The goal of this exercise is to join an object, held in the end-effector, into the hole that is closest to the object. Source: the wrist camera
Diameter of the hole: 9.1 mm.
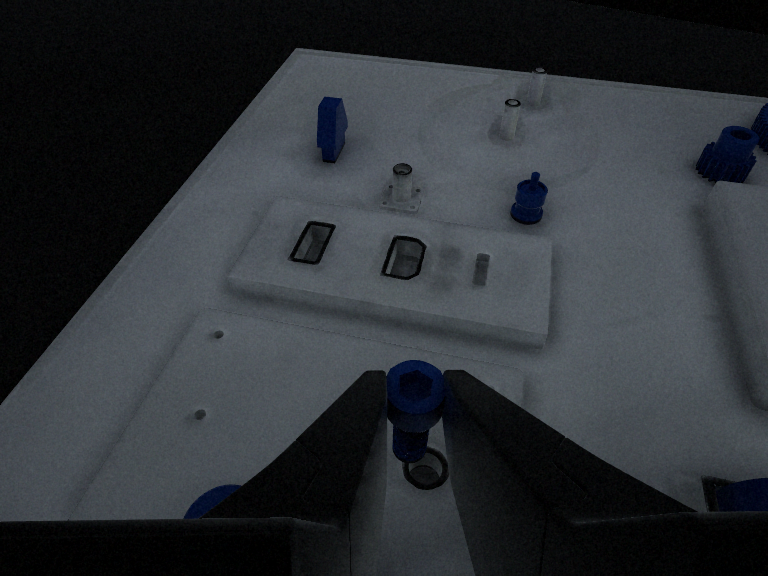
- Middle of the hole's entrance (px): (425, 467)
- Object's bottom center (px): (409, 447)
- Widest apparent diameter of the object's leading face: 34 px
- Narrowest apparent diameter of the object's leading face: 32 px
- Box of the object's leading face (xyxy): [392, 432, 426, 464]
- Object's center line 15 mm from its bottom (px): (412, 417)
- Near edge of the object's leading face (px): (407, 464)
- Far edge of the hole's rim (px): (426, 451)
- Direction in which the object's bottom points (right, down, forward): [-0.01, 0.66, 0.75]
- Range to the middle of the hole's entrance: 15.6 cm

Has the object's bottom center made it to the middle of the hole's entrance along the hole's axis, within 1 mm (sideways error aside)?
No
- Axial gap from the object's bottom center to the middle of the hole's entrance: 24.1 mm
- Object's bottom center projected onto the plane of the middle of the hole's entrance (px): (406, 489)
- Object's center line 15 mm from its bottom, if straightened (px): (411, 415)

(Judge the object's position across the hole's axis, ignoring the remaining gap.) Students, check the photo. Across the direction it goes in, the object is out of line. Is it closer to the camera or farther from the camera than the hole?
Closer

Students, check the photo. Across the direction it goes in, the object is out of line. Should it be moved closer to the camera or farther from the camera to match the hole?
Farther

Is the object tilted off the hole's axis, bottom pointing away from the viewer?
Yes

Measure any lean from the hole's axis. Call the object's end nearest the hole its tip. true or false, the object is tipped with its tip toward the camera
false

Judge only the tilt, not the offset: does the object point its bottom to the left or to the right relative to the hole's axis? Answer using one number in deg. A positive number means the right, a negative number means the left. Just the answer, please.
-1
